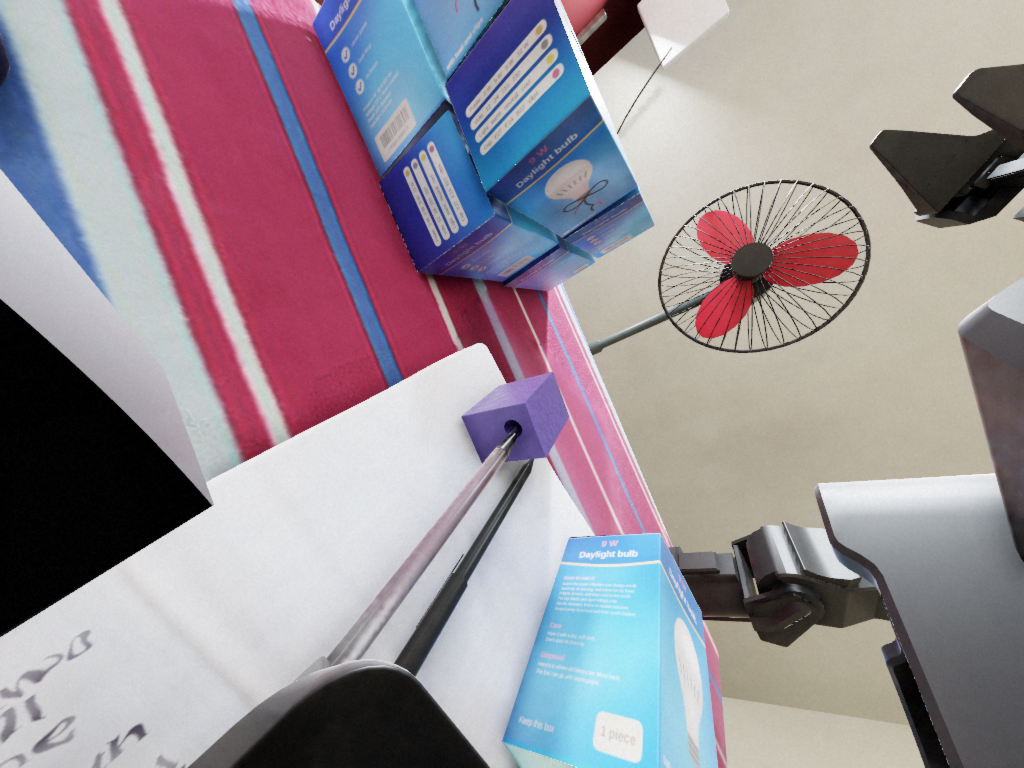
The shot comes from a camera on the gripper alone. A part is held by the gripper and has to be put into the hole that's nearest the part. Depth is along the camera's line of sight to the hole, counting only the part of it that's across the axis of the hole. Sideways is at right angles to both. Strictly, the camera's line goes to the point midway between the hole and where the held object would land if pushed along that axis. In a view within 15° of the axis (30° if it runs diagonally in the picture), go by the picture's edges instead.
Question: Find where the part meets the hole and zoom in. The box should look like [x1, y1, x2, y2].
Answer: [480, 390, 580, 490]
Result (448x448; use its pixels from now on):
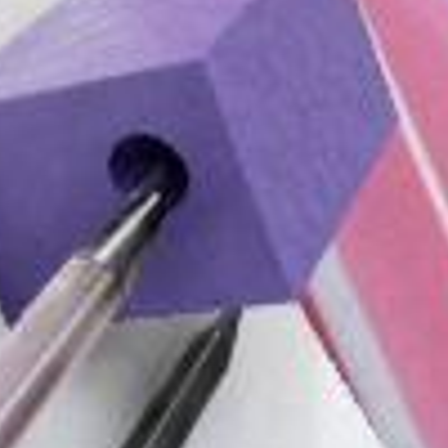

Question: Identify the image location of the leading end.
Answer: (155, 201)

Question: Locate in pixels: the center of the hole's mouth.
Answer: (148, 173)

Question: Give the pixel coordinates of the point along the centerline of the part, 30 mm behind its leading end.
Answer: (32, 362)

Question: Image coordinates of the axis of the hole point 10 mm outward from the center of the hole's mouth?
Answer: (112, 216)

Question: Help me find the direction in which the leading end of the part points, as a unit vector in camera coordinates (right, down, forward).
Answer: [0.42, -0.41, 0.81]

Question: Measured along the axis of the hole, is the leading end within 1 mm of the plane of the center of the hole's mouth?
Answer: yes

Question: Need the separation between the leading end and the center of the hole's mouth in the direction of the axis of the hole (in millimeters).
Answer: 0.8 mm

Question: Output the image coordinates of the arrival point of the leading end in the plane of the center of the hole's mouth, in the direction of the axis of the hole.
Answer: (158, 198)

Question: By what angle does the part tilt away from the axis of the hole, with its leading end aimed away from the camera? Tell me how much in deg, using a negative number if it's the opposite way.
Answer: -4
